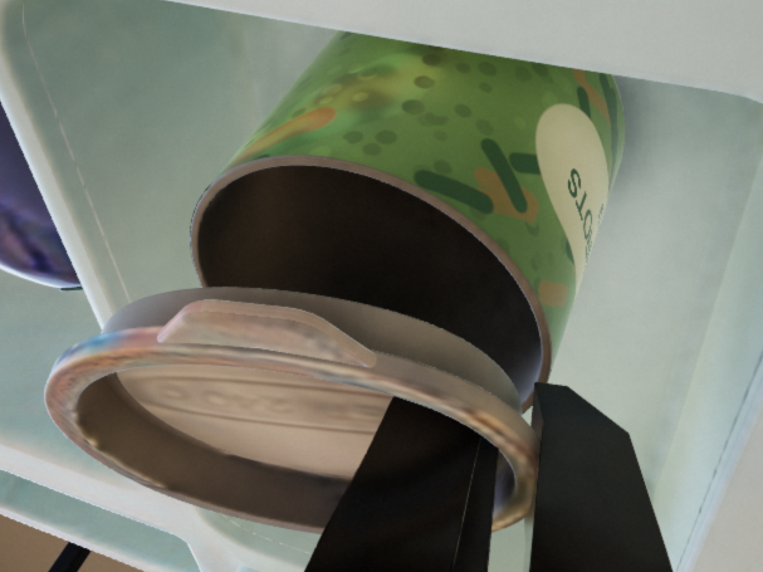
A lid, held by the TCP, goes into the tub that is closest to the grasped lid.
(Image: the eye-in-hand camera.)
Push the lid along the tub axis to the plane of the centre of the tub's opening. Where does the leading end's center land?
(372, 281)

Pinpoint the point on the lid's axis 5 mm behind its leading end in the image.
(302, 428)

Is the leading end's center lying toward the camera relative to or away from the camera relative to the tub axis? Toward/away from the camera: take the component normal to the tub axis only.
Toward

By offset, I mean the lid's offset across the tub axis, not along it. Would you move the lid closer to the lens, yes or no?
No

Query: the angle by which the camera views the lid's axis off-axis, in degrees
66°

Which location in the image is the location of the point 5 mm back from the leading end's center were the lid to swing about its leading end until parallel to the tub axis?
(293, 423)

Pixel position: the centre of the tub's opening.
(360, 315)

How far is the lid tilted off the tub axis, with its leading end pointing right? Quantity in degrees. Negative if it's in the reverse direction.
-16

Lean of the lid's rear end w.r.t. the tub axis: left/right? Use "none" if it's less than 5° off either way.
Right

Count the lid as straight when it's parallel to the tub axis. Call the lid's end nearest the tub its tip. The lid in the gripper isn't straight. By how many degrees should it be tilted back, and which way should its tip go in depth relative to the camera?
5°, tip away from the camera

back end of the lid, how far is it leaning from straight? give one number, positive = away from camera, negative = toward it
+5°

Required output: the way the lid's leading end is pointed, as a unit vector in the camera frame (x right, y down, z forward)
[0.15, -0.83, 0.54]

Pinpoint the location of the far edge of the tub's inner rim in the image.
(314, 396)

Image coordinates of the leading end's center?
(309, 394)
